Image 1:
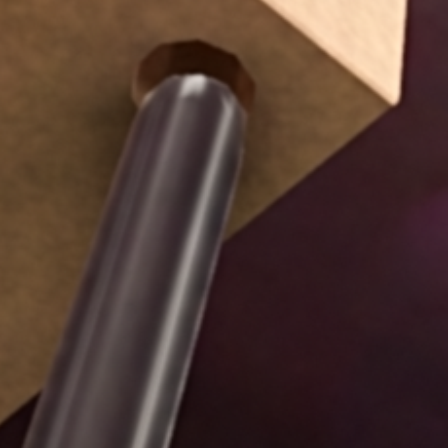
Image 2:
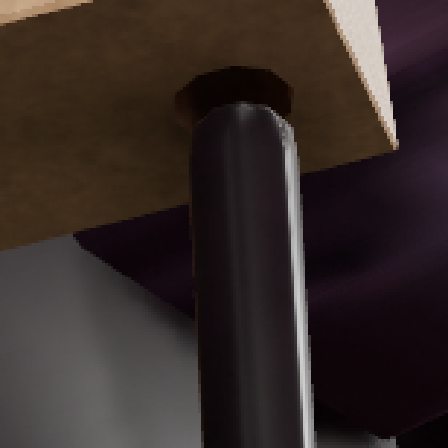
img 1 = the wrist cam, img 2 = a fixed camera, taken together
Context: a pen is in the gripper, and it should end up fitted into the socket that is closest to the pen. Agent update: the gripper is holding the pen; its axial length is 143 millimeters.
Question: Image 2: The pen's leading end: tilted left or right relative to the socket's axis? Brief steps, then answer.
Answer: Leading end at (240, 127)
20 mm back along its center line: (252, 332)
If it were straight, that would be at (269, 333)
The difference has a component of 17.1 px left
At about 12.83 px/mm, that's 17.1 / 12.83 = 1.3 mm
Its back end leans asin(1.3 / 20) = 4° that way, so its leading end points right
Final answer: right
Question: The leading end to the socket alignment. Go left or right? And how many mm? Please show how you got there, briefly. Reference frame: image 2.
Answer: Leading end at (240, 127), socket at (232, 103)
Gap along the axis ≈ 2.1 mm
Pushed straight in, it lands at (237, 106)
Its miss has a component of 4.7 px right
Scale that way ≈ 12.53 px/mm
Offset = 4.7 / 12.53 = 0.4 mm
Final answer: 0.4 mm left
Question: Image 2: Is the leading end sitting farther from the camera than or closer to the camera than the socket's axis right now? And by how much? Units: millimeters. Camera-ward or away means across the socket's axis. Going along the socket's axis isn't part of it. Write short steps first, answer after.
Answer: Image 2: leading end at (240, 127), socket at (232, 103)
Image 1: leading end at (197, 109), socket at (193, 91)
Let g be the gap along the axis, d the offset away from image 2's camera, and s the offset to the right in image 2
s ≈ 0.4 mm
In image 2 it looks 2.0 mm out along the axis: 0.81 g + 0.59 d = 2.0
In image 1 it looks 0.6 mm across the axis (right is positive): 0.74 d + 0.67 s = 0.6
Solving: g = 2.1 mm, d = 0.4 mm
Final answer: 0.4 mm farther
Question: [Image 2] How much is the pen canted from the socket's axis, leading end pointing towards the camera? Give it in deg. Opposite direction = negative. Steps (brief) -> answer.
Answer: If it were straight, the pen would be seen about 54° from end-on
It's seen about 54° from end-on
Its back end leans 54 - 54 = 0°
Final answer: 0
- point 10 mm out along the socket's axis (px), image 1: (176, 169)
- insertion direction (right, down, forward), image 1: [0.11, -0.54, 0.84]
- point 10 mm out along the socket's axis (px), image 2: (246, 204)
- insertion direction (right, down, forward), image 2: [-0.12, -0.81, 0.58]
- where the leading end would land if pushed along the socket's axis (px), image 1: (200, 93)
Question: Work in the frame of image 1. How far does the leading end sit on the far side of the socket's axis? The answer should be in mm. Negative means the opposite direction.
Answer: 0.0
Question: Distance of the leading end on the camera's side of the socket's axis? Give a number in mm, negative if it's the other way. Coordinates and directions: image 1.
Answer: 0.0
